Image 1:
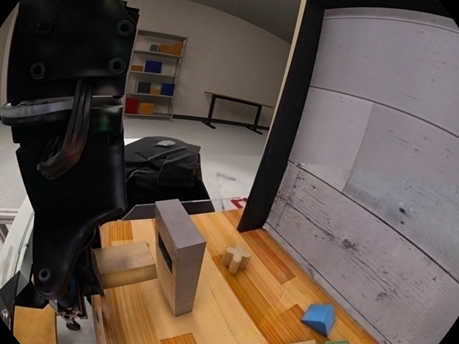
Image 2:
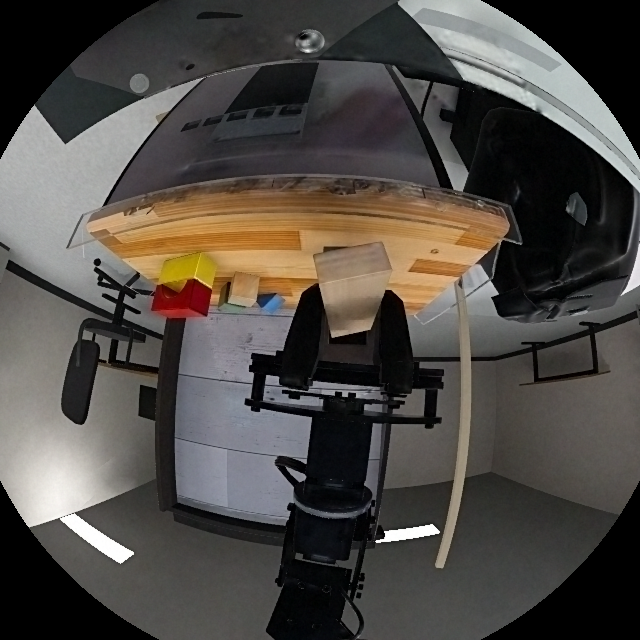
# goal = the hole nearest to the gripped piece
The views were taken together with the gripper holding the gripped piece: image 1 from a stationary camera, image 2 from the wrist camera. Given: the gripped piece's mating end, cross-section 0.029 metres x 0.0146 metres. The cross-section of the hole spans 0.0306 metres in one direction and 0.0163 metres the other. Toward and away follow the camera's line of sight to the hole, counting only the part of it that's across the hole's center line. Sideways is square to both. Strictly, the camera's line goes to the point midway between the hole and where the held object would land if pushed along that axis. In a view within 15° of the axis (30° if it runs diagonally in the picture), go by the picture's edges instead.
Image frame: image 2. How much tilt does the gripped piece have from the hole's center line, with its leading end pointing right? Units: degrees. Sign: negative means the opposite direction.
0

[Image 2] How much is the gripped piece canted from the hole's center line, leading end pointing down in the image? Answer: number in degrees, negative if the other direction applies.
0

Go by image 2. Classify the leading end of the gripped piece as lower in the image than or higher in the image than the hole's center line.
higher

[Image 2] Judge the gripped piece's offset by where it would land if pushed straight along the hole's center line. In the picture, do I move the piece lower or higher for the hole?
Move it lower in the picture.

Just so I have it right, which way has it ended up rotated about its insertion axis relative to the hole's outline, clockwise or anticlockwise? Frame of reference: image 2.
Anticlockwise

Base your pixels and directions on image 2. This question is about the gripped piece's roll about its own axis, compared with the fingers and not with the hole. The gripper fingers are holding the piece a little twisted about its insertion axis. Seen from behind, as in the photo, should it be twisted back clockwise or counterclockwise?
Clockwise

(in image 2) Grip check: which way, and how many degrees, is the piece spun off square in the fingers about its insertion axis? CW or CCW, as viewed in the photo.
CCW 17°
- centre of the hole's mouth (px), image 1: (164, 252)
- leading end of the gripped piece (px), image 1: (151, 258)
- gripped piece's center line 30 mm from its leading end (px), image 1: (111, 265)
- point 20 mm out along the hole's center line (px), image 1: (137, 257)
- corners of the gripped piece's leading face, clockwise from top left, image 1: (145, 240), (156, 263), (158, 278), (147, 254)
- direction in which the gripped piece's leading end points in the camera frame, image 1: [0.81, -0.05, 0.59]
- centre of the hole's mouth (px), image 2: (348, 333)
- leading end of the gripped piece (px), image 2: (349, 324)
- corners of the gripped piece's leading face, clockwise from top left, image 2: (327, 319), (366, 311), (370, 329), (331, 338)
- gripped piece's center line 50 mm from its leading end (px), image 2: (351, 301)
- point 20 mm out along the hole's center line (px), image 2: (348, 327)
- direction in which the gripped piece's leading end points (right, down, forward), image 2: [0.09, 0.27, 0.96]
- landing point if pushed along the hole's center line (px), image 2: (348, 327)
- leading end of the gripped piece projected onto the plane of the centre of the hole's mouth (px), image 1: (164, 255)
